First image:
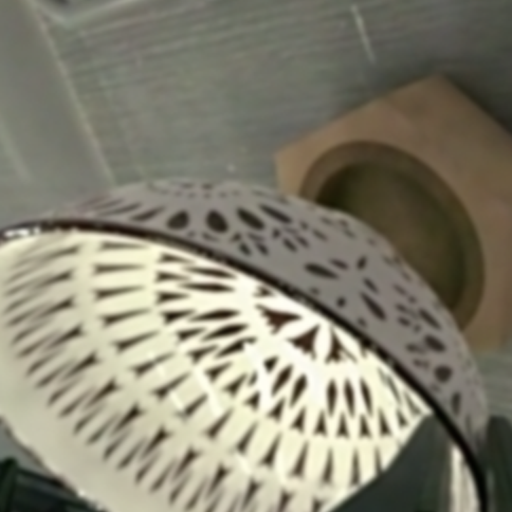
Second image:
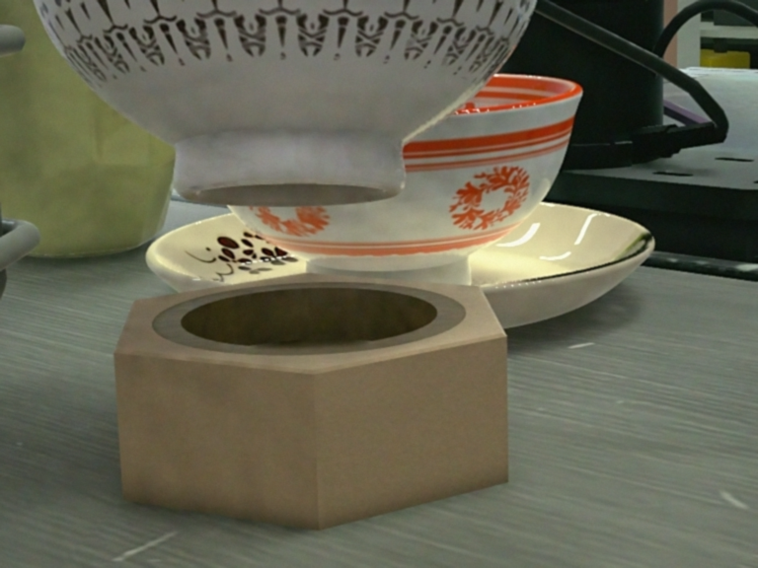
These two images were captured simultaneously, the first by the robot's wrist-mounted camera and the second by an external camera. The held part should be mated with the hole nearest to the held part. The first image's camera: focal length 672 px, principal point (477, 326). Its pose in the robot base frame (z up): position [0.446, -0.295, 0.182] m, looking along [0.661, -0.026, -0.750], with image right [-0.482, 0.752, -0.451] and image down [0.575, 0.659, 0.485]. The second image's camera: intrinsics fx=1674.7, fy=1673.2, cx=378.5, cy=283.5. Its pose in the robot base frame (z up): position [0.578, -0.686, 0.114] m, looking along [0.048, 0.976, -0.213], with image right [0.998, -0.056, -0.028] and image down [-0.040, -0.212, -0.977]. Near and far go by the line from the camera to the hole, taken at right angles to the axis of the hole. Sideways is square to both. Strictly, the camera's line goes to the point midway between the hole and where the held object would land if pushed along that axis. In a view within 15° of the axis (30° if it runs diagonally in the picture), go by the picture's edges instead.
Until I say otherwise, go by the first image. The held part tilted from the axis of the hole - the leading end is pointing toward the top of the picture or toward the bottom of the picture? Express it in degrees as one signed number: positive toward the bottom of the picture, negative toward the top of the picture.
-15
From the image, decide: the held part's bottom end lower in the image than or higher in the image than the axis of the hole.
Higher
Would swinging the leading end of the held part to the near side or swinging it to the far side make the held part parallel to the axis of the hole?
Near side
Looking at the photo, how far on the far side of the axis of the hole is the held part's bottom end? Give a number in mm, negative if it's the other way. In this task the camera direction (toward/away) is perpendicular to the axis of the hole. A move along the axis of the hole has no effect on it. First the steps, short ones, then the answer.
The first image: leading end at (334, 280), hole at (385, 251)
The second image: leading end at (289, 196), hole at (309, 315)
Let g be the gap along the axis, d the offset away from the first image's camera, and s the offset downward in the first image
s ≈ -1.7 mm
In the first image it looks 15.8 mm out along the axis: 0.68 g + 0.73 d = 15.8
In the second image it looks 25.2 mm out along the axis: 0.97 g - 0.07 d + 0.22 s = 25.2
Solving: g = 26.2 mm, d = -2.7 mm
Answer: -2.7
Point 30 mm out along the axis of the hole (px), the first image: (323, 296)
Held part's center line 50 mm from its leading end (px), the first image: (242, 421)
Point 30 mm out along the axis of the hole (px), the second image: (304, 176)
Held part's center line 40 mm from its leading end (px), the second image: (287, 8)
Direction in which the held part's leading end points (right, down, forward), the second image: [0.01, 1.00, -0.06]
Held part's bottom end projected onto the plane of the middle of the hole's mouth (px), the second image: (294, 316)
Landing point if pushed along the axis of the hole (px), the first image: (387, 242)
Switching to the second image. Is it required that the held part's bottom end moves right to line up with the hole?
Yes
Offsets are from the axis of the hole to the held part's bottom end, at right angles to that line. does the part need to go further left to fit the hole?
no
